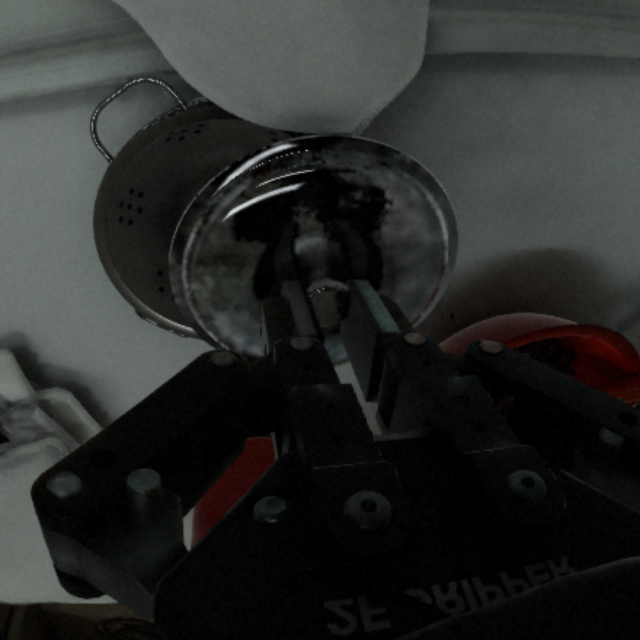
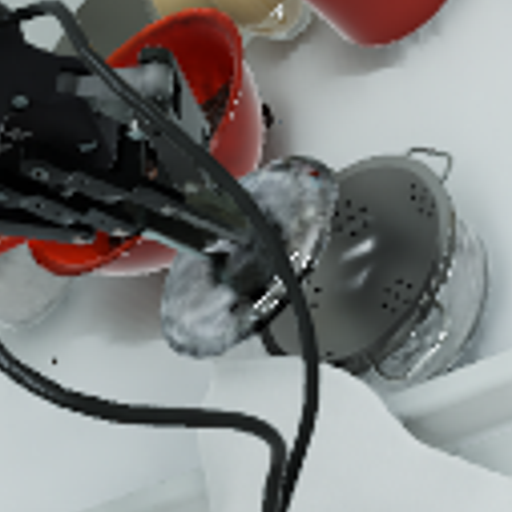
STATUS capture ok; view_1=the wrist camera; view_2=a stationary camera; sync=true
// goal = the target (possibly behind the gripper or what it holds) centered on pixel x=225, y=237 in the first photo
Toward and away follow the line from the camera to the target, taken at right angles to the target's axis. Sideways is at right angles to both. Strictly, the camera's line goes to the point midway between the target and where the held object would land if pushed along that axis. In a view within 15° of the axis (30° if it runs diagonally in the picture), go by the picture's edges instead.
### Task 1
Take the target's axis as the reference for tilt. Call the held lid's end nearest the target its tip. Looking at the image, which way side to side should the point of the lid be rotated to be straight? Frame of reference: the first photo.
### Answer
Right

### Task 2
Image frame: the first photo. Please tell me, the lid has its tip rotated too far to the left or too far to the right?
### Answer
Too far to the left.

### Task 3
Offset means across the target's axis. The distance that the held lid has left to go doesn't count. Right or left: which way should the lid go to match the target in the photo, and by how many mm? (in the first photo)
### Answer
Left, 31 mm

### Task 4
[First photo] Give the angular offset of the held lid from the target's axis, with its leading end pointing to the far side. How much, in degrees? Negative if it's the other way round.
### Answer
-6

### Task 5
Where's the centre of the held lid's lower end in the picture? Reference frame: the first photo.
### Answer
[318, 270]

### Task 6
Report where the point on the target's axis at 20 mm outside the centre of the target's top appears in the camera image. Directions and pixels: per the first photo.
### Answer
[224, 265]

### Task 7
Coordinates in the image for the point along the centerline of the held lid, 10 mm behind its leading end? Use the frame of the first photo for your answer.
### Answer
[322, 290]

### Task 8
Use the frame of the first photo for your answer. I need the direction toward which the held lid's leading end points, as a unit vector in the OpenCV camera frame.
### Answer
[-0.02, -0.54, 0.84]

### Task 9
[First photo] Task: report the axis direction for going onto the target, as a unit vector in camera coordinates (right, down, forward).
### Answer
[0.03, -0.45, 0.89]

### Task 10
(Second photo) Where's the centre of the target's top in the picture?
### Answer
[347, 260]

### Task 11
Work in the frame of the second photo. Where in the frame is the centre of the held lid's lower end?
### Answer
[246, 255]

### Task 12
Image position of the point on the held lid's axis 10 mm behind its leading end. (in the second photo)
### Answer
[228, 241]

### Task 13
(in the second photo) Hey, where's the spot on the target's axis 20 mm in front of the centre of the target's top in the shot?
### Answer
[315, 236]

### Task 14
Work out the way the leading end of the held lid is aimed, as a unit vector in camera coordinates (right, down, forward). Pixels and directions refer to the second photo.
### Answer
[0.59, 0.54, 0.61]

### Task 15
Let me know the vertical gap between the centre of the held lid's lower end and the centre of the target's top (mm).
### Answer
26

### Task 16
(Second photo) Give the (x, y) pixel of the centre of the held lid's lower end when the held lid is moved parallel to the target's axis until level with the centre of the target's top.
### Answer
[289, 284]

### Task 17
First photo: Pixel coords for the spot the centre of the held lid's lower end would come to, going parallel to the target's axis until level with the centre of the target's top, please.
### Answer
[308, 233]
